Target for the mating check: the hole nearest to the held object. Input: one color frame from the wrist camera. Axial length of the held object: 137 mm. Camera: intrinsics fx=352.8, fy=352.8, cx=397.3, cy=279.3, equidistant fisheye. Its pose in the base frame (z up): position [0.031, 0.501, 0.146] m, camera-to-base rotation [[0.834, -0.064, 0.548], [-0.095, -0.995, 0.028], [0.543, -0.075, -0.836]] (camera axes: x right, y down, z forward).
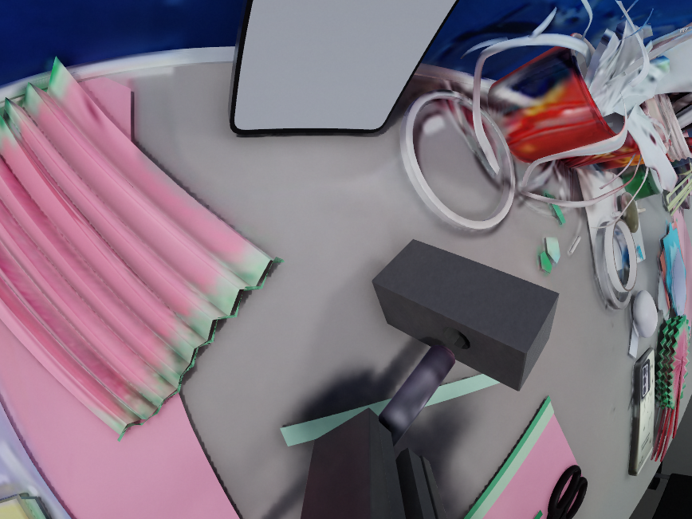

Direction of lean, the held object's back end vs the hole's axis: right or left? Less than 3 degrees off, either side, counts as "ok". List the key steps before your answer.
Leading end at (445, 351)
30 mm back along its center line: (398, 413)
If it were straight, that would be at (397, 413)
The difference has a component of 1.5 px right
At about 2.83 px/mm, that's 1.5 / 2.83 = 0.5 mm
Its back end leans asin(0.5 / 30) = 1° that way, so its leading end points left
Answer: ok

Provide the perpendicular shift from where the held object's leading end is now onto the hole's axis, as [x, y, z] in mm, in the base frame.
[0.0, 0.0, 0.2]

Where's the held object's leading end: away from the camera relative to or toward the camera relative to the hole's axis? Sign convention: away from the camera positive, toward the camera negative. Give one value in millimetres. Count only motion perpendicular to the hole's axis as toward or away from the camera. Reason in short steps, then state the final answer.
Leading end at (445, 351), hole at (456, 338)
Gap along the axis ≈ 7.1 mm
Pushed straight in, it lands at (455, 338)
Its miss has a component of 0.2 px away from the camera
Scale that way ≈ 1.13 px/mm
Offset = 0.2 / 1.13 = 0.2 mm
Answer: 0.2

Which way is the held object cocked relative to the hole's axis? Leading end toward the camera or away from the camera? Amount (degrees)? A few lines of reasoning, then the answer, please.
If it were straight, the held object would be seen about 67° from end-on
It's seen about 66° from end-on
Its back end leans 67 - 66 = 1° toward the camera, so its leading end points away from the camera
Answer: Away, 1 degree

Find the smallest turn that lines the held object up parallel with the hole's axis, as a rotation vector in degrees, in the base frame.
[1, -1, -1]

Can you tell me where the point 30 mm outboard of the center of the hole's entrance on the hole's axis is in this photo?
(409, 398)

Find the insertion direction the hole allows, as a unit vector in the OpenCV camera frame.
[0.61, -0.65, 0.46]

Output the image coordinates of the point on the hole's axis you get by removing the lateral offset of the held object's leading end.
(446, 351)

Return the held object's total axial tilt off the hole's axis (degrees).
1 degree
